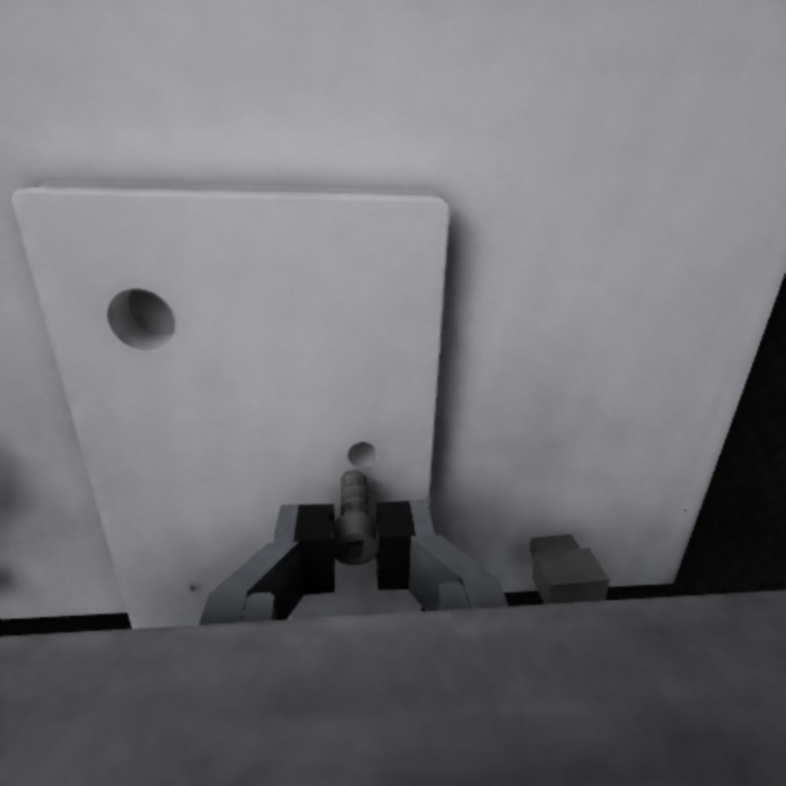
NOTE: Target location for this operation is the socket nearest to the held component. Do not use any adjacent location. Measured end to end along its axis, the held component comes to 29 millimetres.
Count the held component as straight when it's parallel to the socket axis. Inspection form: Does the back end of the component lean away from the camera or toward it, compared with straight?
The back end leans 6.0° away from the camera.
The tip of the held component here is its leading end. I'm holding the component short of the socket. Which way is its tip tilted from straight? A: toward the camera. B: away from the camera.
A
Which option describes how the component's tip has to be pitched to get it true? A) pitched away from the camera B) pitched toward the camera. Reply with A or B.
A
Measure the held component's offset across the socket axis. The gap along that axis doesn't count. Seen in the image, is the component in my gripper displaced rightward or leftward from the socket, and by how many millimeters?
Leftward, 3 mm
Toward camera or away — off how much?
8 mm away from the camera.
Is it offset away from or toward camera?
Away
